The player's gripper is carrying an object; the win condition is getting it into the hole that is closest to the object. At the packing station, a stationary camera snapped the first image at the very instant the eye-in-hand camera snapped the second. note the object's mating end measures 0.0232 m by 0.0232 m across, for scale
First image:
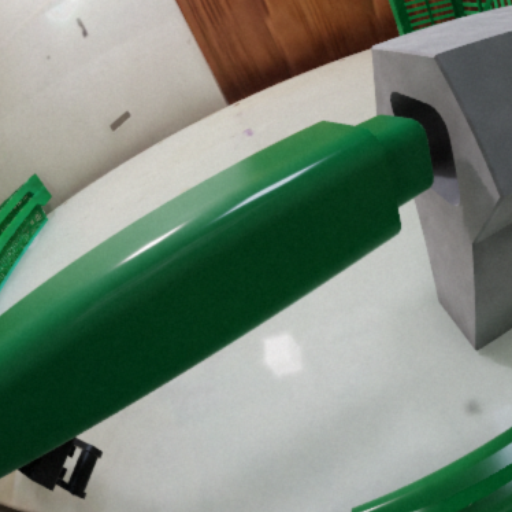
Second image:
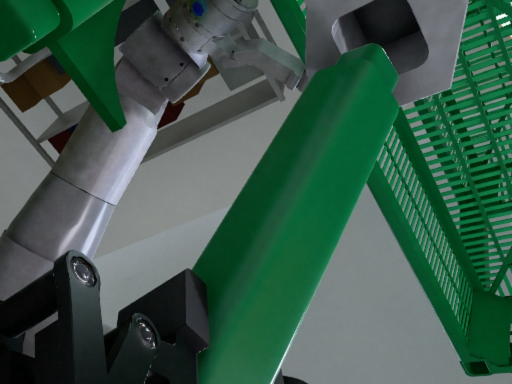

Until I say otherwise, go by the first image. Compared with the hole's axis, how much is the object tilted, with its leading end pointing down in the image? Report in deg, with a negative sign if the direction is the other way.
-3
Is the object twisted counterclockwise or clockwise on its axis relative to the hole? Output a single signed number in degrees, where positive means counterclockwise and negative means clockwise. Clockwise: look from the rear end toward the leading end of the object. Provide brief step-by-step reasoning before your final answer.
Across its leading end, its midline runs from [398, 115] to [412, 181]
Matched to the hole, that would run from [399, 115] to [411, 180]
So it's rolled about 2° counterclockwise
Answer: +2
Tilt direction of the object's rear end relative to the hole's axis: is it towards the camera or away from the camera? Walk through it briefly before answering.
If it were straight, the object would be seen about 70° from end-on
It's seen about 54° from end-on
Its rear end leans 70 - 54 = 16° towards the camera, so its leading end points away from the camera
Answer: towards
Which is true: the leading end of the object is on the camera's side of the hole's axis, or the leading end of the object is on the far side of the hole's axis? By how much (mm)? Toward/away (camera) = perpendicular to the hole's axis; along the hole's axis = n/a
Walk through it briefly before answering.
The first image: leading end at [405, 149], hole at [424, 147]
The second image: leading end at [369, 67], hole at [379, 42]
Let g be the gap along the axis, d the offset away from the first image's camera, and s the offset downward in the first image
s ≈ -1.3 mm
In the first image it looks 3.9 mm out along the axis: 0.92 g + 0.38 d = 3.9
In the second image it looks 8.2 mm out along the axis: 0.4 g - 0.85 d - 0.33 s = 8.2
Solving: g = 6.7 mm, d = -6.0 mm
Answer: camera's side, 6.0 mm
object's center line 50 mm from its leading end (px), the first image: [197, 269]
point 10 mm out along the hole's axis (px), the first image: [388, 163]
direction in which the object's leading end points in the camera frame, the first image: [0.82, -0.51, 0.27]
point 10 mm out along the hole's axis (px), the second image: [375, 55]
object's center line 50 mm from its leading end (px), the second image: [309, 177]
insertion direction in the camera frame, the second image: [0.28, -0.61, 0.74]
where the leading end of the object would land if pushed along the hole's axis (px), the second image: [372, 58]
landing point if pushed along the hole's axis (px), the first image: [430, 138]
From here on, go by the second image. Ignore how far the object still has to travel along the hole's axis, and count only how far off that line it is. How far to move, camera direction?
6.0 mm toward the camera.
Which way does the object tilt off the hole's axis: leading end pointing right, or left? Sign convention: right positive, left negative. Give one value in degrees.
+8
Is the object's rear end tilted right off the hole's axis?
no
